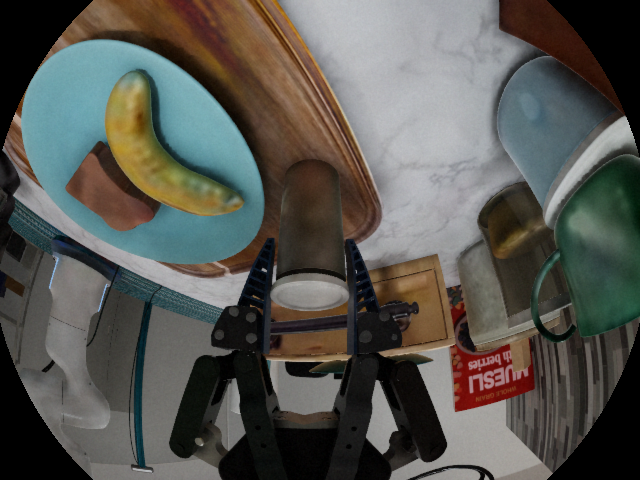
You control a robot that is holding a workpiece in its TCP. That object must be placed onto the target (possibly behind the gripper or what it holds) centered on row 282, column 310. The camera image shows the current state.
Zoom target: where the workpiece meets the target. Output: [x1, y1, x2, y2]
[250, 210, 380, 340]
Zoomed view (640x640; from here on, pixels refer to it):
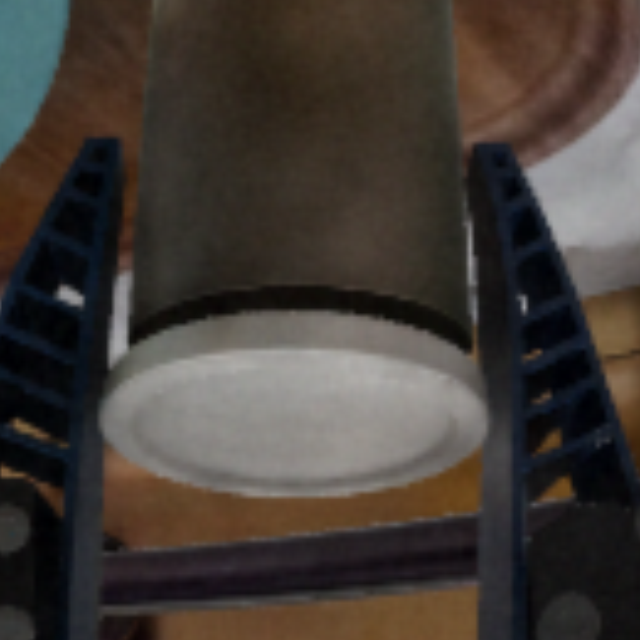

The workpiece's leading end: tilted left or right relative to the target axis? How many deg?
0°

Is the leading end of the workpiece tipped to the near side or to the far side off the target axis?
Far side

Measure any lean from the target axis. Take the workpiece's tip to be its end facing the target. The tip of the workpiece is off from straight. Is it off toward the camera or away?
away

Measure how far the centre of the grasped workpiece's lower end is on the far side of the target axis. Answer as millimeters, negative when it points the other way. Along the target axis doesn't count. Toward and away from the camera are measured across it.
0
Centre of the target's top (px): (299, 356)
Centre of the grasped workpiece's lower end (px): (294, 396)
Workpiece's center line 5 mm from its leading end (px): (294, 438)
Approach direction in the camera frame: [-0.01, -0.86, 0.51]
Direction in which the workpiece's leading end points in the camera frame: [-0.01, -0.81, 0.59]
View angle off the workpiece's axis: 67°
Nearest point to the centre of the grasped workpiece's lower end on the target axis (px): (299, 395)
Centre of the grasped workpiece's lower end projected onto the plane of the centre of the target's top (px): (295, 357)
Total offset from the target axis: 1 mm
